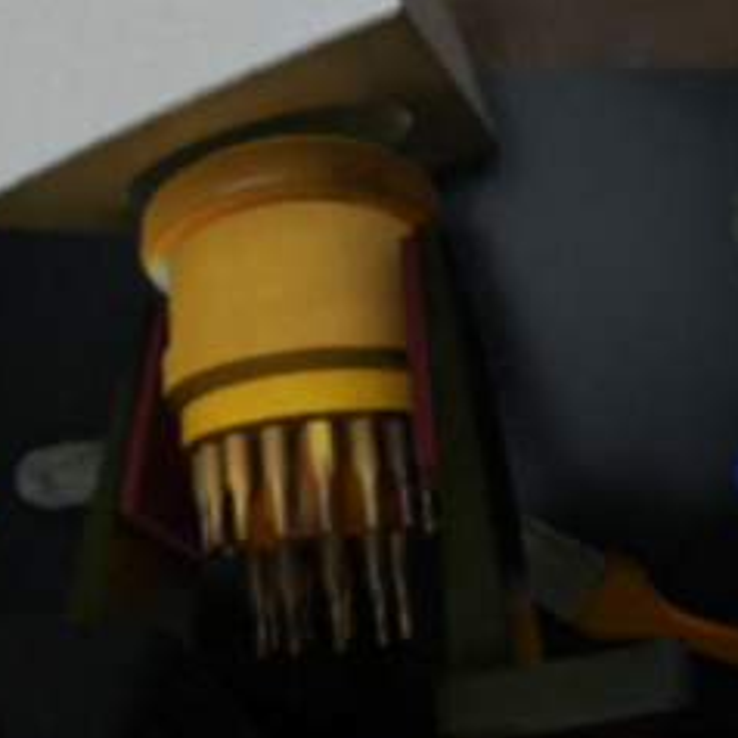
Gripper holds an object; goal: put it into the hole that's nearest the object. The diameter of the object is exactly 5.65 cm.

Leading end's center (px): (289, 218)
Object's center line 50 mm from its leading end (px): (316, 478)
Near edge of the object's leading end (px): (276, 131)
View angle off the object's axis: 59°
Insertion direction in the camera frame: [-0.27, -0.95, 0.13]
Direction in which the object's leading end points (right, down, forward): [-0.10, -0.87, 0.48]
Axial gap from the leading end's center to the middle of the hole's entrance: 12 mm
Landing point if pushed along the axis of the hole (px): (274, 162)
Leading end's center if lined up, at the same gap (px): (283, 220)
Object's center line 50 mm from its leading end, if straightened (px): (361, 468)
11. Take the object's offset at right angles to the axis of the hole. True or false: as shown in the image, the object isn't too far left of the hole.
True
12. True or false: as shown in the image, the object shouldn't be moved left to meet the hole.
False
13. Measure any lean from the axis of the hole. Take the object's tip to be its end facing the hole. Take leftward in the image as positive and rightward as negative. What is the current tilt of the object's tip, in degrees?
-9°
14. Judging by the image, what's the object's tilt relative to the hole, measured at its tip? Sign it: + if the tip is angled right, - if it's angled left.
9°
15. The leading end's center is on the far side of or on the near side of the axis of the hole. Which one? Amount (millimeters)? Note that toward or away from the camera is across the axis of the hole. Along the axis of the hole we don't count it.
Can't tell exactly from this view: probably between 10 mm to the near side and 1 mm to the far side. A closer look or another angle would help.
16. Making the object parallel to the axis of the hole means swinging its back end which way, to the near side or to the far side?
Far side
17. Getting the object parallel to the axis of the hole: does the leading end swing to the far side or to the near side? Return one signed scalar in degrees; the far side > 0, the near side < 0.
-21
